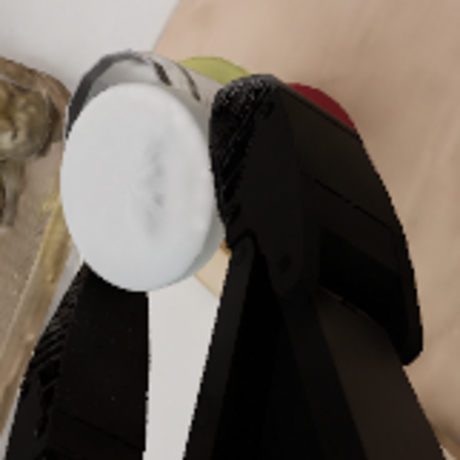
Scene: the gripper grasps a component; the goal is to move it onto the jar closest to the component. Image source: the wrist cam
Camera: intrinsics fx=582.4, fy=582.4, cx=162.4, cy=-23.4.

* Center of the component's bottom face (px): (150, 179)
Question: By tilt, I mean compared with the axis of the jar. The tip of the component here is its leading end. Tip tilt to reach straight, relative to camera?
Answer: 3° toward the camera.
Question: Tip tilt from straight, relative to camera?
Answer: 3° away from the camera.
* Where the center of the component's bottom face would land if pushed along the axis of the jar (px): (185, 186)
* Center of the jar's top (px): (111, 115)
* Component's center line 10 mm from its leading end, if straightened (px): (130, 175)
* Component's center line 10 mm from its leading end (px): (129, 181)
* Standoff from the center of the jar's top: 19 mm
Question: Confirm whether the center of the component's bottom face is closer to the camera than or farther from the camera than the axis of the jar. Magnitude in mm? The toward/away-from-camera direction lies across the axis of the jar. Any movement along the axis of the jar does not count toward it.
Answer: 42 mm closer
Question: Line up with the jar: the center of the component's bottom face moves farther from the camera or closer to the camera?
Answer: Farther
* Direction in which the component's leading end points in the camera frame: [0.59, 0.19, 0.78]
